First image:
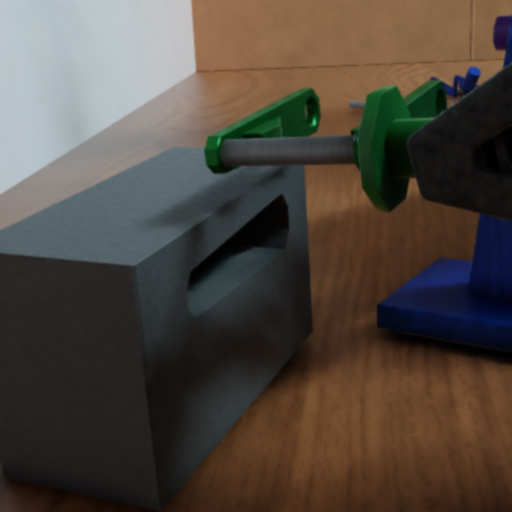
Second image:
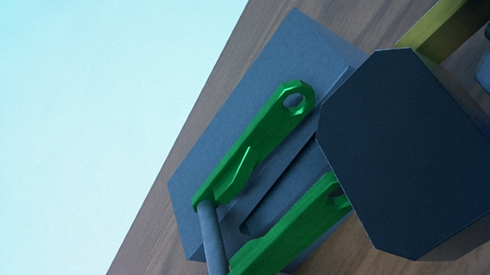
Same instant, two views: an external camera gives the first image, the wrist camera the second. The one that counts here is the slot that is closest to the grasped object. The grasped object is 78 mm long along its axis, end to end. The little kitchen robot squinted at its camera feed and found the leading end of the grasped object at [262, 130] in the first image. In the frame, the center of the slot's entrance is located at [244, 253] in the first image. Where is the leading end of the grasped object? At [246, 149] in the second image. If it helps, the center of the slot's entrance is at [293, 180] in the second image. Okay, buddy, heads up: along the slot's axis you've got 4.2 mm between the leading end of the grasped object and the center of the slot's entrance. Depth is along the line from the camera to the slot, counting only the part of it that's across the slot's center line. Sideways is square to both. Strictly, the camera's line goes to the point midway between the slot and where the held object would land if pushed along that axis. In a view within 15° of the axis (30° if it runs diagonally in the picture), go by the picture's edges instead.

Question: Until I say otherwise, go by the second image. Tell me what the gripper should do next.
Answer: Swing the grasped object's tail end 5 deg right, pivoting on its leading end. Shift the grasped object 10.8 mm right and 34.7 mm away from the camera. Then push it straight in.
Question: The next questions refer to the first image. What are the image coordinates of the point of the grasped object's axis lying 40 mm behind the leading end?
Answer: [394, 125]
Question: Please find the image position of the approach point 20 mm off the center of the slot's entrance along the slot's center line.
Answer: [307, 259]
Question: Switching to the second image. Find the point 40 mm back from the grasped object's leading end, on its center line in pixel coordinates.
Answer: [275, 239]
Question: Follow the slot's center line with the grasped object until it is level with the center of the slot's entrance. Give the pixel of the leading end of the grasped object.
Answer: [242, 142]
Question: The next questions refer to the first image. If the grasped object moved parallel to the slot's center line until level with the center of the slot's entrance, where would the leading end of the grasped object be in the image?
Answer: [249, 129]
